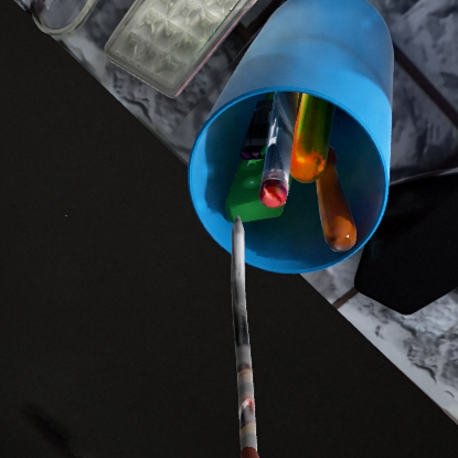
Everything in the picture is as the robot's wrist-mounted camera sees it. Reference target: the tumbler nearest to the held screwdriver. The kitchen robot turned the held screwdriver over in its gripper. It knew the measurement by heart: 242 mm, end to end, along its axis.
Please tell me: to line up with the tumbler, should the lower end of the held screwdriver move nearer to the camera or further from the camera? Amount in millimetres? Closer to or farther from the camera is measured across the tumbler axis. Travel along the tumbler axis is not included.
Nearer, 11 mm
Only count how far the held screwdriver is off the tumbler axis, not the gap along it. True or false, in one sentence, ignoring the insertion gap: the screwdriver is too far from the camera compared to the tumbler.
True, it is too far from the camera.
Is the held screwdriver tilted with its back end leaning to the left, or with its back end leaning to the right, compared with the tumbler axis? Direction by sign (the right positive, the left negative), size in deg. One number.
14
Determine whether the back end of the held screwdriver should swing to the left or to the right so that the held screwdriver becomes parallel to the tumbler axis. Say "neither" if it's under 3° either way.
Left
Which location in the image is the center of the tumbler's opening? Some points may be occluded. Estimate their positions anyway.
(286, 186)
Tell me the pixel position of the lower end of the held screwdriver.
(237, 217)
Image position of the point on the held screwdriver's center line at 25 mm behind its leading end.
(241, 250)
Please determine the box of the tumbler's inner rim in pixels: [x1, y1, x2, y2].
[192, 92, 383, 270]
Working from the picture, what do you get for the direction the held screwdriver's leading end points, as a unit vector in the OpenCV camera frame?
[-0.08, -0.65, 0.75]
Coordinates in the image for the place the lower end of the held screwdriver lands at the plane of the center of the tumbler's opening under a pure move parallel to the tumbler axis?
(244, 197)
